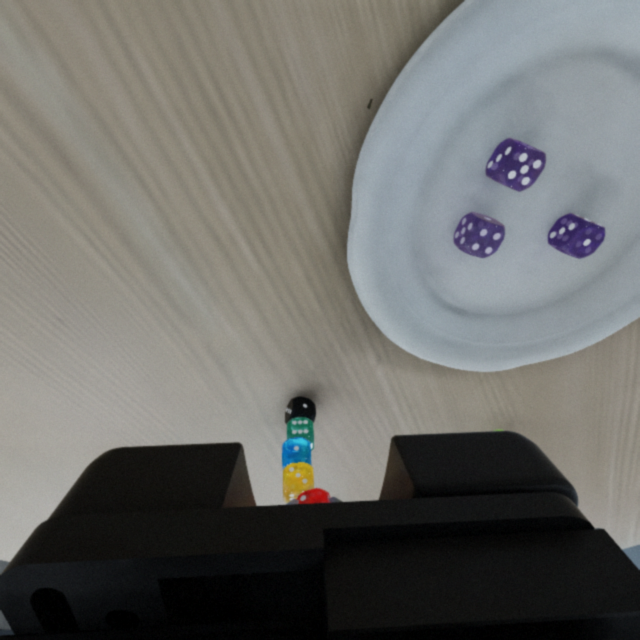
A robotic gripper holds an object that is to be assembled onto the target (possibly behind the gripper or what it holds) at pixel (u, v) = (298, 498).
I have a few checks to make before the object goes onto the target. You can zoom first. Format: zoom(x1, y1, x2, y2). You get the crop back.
zoom(270, 440, 380, 550)
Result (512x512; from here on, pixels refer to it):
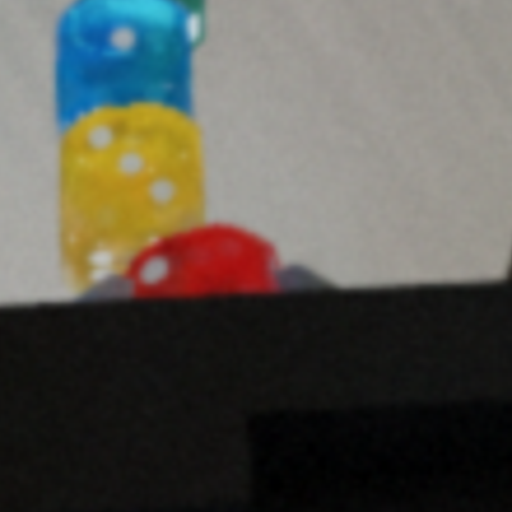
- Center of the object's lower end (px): (209, 277)
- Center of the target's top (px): (134, 273)
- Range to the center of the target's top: 17.7 cm
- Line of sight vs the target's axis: 61 degrees
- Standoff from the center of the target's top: 4.1 mm
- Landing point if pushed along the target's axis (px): (206, 234)
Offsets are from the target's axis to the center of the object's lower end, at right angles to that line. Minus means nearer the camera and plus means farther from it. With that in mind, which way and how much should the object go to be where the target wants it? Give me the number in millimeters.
+6.1 mm
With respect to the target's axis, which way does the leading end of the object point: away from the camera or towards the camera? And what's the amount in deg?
12 degrees away
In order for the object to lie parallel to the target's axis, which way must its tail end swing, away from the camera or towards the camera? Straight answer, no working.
Away
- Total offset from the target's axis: 9.3 mm
